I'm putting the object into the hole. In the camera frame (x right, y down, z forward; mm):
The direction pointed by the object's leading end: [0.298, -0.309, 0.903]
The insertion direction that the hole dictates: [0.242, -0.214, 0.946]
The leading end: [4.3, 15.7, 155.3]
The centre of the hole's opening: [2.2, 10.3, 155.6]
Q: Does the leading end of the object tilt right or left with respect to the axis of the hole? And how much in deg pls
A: right, 3°

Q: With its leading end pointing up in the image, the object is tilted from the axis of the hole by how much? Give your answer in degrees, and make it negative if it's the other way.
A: +6

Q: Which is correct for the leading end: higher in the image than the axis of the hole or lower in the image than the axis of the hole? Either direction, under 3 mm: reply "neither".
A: lower

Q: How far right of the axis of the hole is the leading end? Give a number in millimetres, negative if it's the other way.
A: +2
